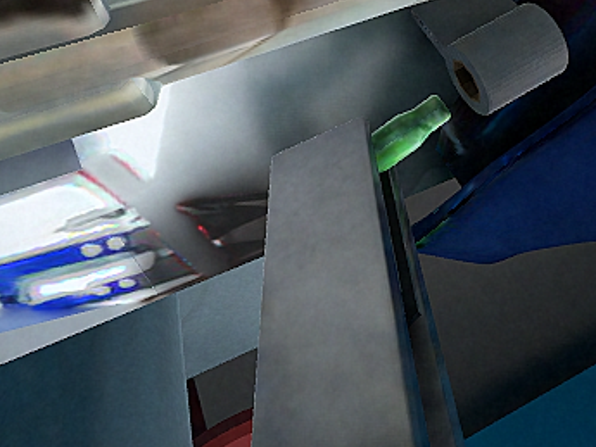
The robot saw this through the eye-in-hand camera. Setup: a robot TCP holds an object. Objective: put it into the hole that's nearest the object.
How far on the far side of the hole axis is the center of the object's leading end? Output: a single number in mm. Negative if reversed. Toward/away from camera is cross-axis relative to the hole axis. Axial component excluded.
8.7
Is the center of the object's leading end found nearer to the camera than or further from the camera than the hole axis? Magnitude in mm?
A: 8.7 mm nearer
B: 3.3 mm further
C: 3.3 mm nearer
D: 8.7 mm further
D
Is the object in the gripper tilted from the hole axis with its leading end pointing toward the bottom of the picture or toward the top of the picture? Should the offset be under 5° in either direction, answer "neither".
up
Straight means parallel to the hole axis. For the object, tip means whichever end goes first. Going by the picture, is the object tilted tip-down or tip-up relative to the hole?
tip-up
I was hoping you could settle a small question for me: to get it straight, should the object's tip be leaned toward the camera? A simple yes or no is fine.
No
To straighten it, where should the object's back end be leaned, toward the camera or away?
It should be leaned toward the camera.
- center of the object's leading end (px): x=443, y=105
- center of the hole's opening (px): x=466, y=80
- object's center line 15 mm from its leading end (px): x=401, y=135
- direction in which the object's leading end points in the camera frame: [0.81, -0.59, -0.02]
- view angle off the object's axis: 85°
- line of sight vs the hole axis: 71°
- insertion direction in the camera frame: [0.86, -0.48, 0.15]
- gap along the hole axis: 6.4 mm
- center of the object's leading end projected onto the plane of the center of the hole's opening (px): x=462, y=94
